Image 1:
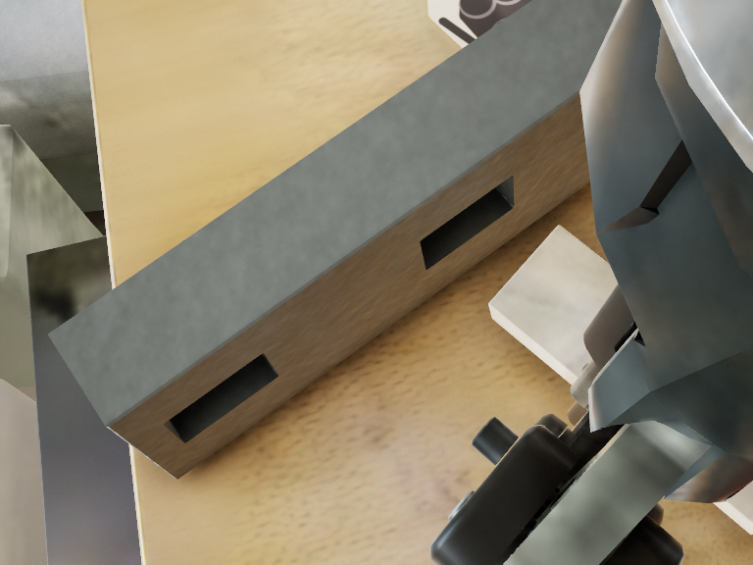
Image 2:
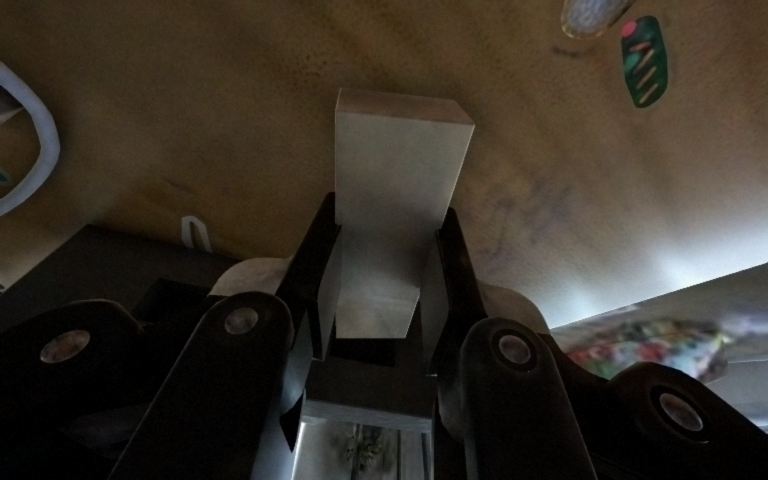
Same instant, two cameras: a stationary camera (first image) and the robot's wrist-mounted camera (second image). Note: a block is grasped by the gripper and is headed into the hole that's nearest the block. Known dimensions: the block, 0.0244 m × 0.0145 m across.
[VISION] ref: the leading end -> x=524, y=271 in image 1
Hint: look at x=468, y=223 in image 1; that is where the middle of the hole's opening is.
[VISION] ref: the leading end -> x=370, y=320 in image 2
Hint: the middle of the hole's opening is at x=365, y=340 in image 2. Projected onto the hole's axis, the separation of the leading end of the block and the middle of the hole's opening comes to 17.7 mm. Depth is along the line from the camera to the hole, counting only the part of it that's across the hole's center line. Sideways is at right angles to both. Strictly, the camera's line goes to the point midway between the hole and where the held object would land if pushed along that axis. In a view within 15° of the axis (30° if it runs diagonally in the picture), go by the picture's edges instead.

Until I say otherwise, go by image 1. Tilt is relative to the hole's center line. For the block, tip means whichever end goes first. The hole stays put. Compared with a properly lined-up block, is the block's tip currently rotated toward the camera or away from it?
The tip is rotated 7° toward the camera.
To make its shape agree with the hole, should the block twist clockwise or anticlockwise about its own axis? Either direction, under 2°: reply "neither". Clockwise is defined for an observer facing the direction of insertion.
clockwise
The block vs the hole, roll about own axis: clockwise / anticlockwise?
anticlockwise
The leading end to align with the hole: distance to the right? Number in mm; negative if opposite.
-2.4
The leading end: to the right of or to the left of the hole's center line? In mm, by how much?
right, 2.4 mm
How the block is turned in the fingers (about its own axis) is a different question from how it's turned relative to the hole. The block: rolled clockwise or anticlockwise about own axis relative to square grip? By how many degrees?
anticlockwise, 8°
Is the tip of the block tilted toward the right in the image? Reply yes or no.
no
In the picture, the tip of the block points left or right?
left
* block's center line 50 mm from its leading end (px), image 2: x=387, y=210
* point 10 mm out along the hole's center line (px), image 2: x=371, y=330
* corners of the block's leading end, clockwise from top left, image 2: x=338, y=303, x=400, y=304, x=405, y=338, x=335, y=338
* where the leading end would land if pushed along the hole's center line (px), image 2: x=359, y=339
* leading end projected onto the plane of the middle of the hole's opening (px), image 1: x=477, y=217
